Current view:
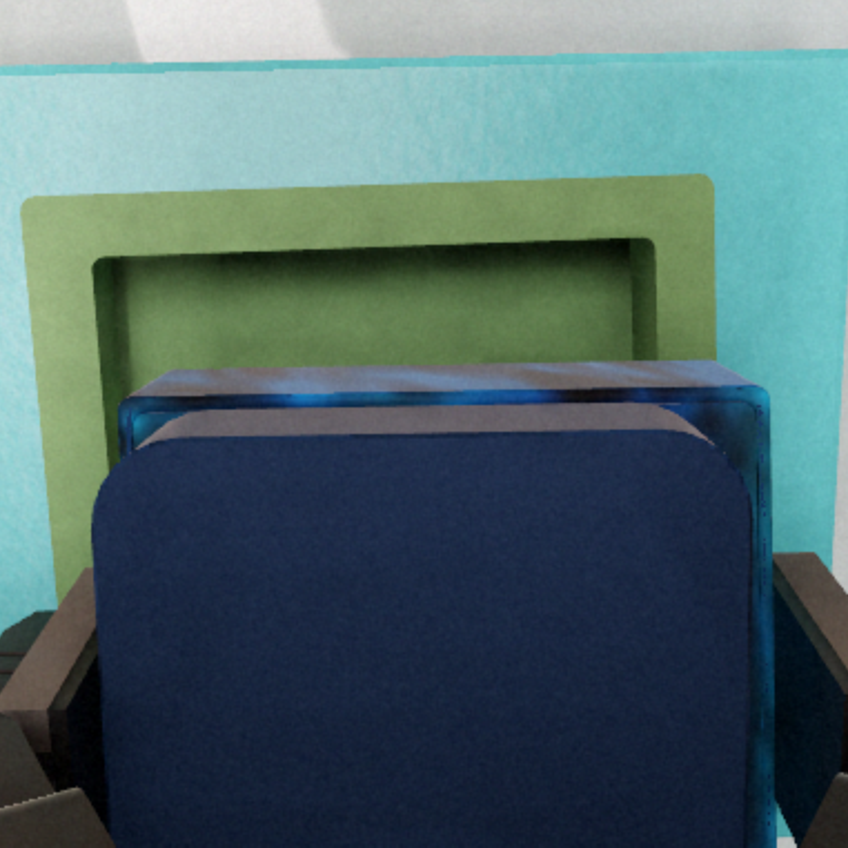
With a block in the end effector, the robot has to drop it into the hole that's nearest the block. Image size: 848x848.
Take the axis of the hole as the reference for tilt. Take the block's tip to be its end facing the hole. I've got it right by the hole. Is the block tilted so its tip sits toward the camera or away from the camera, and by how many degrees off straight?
Tip away from the camera, 6°
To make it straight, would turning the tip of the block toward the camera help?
Yes
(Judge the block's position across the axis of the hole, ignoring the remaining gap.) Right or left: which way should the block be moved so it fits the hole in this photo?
left
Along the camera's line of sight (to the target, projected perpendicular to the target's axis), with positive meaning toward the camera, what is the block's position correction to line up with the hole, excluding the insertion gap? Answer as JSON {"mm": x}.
{"mm": 11.2}
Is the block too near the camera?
No
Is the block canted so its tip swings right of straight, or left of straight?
Right
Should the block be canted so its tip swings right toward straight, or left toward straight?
Left
